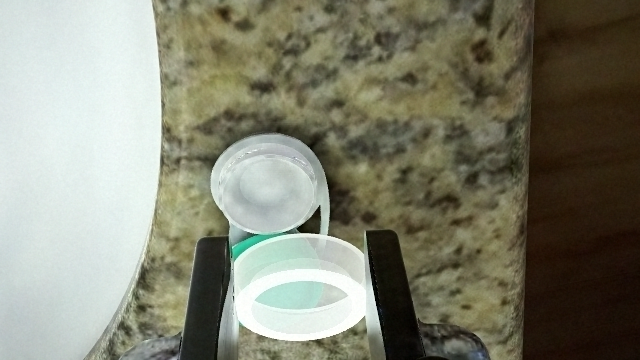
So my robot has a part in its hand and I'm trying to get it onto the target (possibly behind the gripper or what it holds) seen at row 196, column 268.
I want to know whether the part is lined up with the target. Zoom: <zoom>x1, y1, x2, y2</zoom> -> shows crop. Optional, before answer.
<zoom>130, 50, 440, 360</zoom>
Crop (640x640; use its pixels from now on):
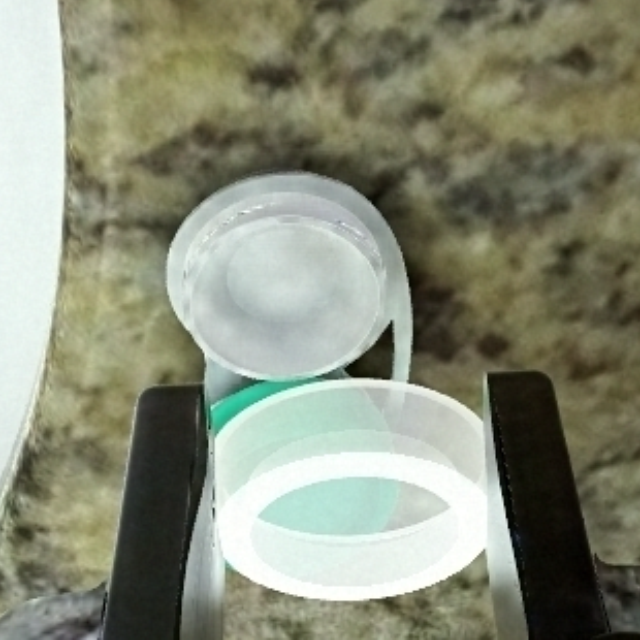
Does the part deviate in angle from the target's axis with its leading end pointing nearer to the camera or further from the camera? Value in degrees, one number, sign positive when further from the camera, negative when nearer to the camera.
-13.6
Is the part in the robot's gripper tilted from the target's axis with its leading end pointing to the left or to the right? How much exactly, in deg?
right, 3.8°
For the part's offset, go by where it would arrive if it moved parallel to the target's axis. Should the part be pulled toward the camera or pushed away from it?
pushed
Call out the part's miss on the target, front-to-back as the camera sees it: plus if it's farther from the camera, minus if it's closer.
-4.0 mm
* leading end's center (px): [352, 464]
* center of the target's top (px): [285, 302]
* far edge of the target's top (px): [295, 382]
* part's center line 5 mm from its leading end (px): [353, 503]
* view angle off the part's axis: 56.2°
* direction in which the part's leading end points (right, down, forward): [-0.06, -0.75, 0.66]
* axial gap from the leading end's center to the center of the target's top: 36.9 mm
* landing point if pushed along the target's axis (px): [326, 273]
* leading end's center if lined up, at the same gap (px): [303, 497]
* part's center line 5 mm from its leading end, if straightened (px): [356, 496]
